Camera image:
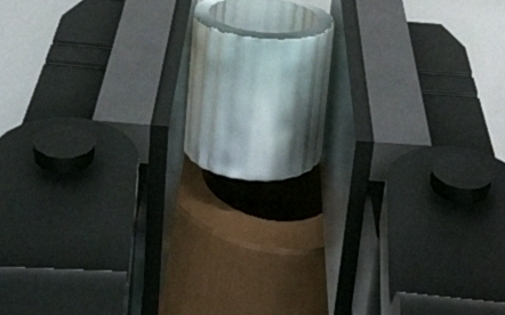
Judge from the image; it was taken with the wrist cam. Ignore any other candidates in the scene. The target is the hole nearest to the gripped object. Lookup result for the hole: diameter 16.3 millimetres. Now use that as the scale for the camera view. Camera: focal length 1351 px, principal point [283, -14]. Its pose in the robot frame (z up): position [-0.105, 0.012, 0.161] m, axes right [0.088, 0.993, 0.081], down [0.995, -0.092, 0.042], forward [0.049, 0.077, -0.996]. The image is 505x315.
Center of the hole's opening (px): [269, 178]
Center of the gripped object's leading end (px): [251, 153]
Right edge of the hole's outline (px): [335, 195]
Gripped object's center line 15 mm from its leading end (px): [262, 27]
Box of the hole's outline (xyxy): [201, 139, 336, 221]
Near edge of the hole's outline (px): [260, 218]
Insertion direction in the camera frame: [-0.20, 0.88, 0.44]

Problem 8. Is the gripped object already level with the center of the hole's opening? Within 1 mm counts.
No
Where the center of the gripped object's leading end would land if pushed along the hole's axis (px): [238, 208]
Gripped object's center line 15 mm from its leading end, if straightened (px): [278, 39]

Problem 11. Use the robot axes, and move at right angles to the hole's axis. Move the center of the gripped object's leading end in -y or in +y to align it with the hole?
+y

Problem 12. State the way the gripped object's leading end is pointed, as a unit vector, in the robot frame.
[0.95, -0.15, -0.26]

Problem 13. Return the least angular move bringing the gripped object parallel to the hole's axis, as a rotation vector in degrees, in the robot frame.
[0, 10, -6]

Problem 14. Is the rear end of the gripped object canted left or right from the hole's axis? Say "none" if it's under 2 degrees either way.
Left

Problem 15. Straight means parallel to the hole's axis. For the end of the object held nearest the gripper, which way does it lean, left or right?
left

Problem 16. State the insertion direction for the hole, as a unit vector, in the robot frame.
[0.87, -0.25, -0.42]

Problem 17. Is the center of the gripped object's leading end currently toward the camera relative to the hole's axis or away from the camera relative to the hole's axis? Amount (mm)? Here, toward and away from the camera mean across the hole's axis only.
Toward, 7 mm

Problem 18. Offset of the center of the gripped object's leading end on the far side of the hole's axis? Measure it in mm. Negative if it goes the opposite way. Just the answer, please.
-7

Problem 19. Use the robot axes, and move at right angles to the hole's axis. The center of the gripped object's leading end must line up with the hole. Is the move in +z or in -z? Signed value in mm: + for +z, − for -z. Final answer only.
-6

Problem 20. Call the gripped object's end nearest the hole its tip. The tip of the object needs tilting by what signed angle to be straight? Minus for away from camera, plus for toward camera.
-8.9°
